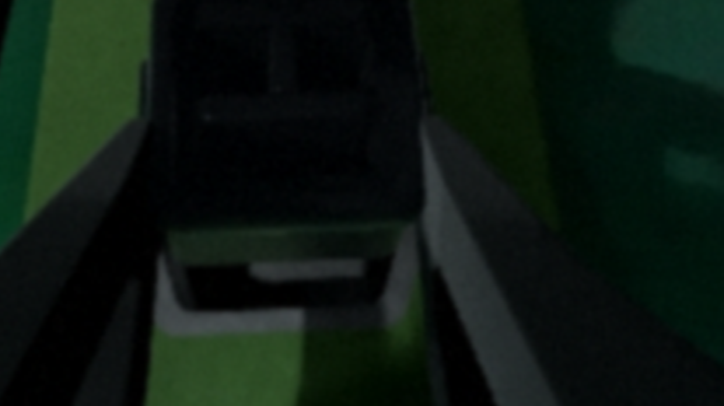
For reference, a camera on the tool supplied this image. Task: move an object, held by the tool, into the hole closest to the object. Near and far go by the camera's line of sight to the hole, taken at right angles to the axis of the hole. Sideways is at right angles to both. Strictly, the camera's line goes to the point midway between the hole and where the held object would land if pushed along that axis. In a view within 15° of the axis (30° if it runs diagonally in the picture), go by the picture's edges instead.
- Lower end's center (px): (281, 155)
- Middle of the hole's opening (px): (278, 202)
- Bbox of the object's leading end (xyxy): [170, 56, 399, 268]
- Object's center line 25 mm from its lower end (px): (286, 77)
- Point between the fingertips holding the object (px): (287, 163)
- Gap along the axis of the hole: 22.0 mm
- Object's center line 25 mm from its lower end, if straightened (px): (247, 81)
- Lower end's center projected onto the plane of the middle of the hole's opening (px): (303, 203)

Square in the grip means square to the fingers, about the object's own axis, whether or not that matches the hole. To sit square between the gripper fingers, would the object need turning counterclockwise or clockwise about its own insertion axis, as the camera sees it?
Clockwise

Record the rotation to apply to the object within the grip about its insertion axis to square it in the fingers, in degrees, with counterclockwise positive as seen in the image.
-2°

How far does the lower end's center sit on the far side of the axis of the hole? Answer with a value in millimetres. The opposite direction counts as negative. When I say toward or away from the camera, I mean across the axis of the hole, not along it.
-2.0

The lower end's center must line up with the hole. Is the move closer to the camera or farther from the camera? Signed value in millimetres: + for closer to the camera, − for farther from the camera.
-2.0

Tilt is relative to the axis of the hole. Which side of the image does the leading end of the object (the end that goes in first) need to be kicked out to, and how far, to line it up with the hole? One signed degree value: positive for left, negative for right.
-9°
